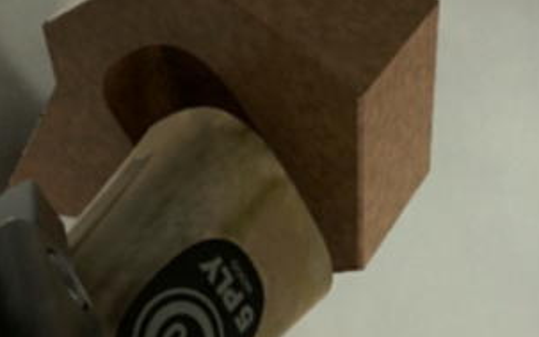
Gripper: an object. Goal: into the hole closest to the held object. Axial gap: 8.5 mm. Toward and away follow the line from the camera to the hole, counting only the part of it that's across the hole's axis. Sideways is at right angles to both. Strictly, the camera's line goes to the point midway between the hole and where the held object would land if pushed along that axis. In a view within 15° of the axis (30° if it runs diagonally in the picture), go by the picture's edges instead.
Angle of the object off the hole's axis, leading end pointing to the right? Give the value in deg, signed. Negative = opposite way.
3

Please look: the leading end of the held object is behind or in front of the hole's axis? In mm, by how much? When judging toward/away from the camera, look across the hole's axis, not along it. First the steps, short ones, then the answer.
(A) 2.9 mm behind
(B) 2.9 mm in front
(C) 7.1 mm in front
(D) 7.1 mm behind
Leading end at (244, 207), hole at (197, 147)
Gap along the axis ≈ 8.5 mm
Pushed straight in, it lands at (273, 173)
Its miss has a component of 30.7 px toward the viewer
Scale that way ≈ 4.35 px/mm
Offset = 30.7 / 4.35 = 7.1 mm
Final answer: C

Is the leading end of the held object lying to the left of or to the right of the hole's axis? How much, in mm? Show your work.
Leading end at (244, 207), hole at (197, 147)
Gap along the axis ≈ 8.5 mm
Pushed straight in, it lands at (273, 173)
Its miss has a component of 74.3 px to the right
Scale that way ≈ 6.58 px/mm
Offset = 74.3 / 6.58 = 11.3 mm
Final answer: 11.3 mm right

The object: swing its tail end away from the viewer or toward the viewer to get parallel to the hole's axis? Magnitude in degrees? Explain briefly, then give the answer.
If it were straight, the object would be seen about 51° from end-on
It's seen about 49° from end-on
Its tail end leans 51 - 49 = 2° toward the viewer, so its leading end points away from the viewer
Final answer: 2 degrees away

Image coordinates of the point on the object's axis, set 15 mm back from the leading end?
(186, 268)

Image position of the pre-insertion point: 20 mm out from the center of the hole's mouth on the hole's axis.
(123, 225)

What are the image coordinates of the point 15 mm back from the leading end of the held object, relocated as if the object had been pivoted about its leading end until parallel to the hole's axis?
(189, 274)

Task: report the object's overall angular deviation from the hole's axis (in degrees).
4
